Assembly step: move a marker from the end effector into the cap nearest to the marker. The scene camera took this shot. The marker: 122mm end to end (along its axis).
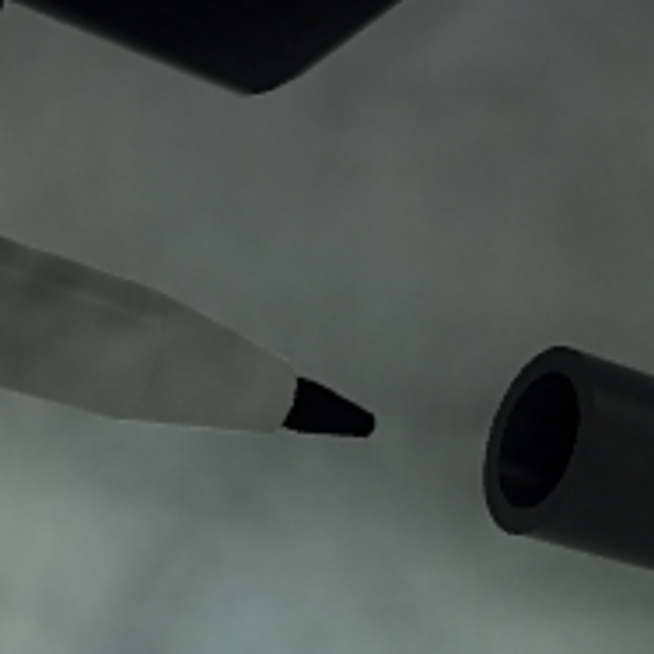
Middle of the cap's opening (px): (537, 440)
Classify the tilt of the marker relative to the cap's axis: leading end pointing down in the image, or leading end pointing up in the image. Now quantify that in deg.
Down, 0.5°
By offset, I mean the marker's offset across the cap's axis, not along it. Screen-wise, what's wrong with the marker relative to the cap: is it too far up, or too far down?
It's too far down on the screen.
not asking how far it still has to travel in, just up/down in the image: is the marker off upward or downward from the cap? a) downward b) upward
a
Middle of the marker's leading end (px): (375, 427)
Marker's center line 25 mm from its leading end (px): (9, 316)
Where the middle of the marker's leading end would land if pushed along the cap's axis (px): (530, 473)
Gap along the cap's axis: 12.0 mm
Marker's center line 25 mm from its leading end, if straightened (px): (9, 319)
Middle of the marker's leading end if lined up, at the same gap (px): (383, 393)
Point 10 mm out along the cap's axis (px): (409, 401)
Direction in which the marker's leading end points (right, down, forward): [0.88, 0.21, 0.43]
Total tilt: 0.8°
